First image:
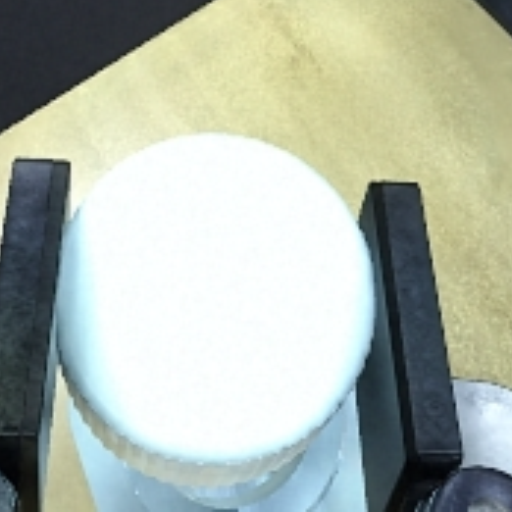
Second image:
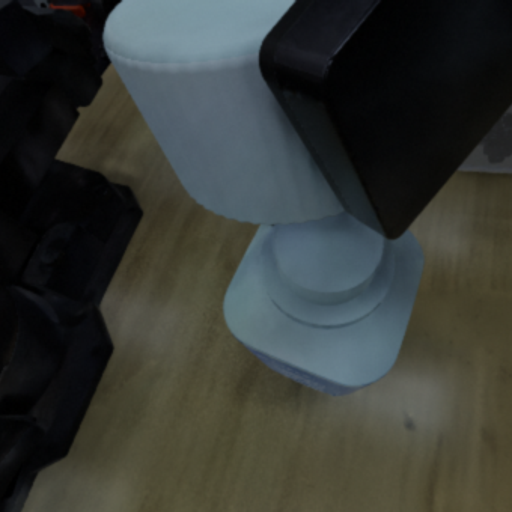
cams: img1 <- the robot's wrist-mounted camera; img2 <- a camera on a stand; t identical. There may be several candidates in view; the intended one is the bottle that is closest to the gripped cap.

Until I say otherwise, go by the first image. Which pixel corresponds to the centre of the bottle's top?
[217, 401]
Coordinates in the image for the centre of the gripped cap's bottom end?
[206, 323]
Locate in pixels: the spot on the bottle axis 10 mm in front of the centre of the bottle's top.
[205, 386]
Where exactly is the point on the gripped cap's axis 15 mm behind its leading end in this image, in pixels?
[213, 295]
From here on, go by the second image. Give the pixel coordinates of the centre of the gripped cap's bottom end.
[299, 133]
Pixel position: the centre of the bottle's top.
[327, 240]
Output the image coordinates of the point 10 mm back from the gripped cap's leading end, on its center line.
[286, 67]
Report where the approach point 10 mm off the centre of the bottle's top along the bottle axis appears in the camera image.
[328, 219]
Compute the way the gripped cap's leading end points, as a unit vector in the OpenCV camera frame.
[0.18, 0.57, 0.80]
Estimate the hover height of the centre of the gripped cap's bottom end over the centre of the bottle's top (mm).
33.8
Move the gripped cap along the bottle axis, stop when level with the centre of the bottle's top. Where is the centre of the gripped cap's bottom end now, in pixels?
[306, 234]
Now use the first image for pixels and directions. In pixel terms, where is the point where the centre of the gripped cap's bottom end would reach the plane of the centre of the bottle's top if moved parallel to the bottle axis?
[247, 381]
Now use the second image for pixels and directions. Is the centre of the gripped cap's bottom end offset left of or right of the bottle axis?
Left
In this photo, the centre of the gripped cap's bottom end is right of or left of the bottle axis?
Left
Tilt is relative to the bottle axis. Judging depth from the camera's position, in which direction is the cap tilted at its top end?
Away from the camera's position
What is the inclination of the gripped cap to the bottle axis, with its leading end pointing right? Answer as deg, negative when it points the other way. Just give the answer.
7.9
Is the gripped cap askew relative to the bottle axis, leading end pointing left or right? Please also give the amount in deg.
7.9 deg right
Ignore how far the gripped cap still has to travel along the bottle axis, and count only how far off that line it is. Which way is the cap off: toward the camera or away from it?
Away from the camera, 1.6 mm.
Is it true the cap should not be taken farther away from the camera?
Yes
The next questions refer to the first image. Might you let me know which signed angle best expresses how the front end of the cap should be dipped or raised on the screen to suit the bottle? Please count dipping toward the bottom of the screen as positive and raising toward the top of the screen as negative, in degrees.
+2.4°
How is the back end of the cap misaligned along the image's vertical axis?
Tilted down
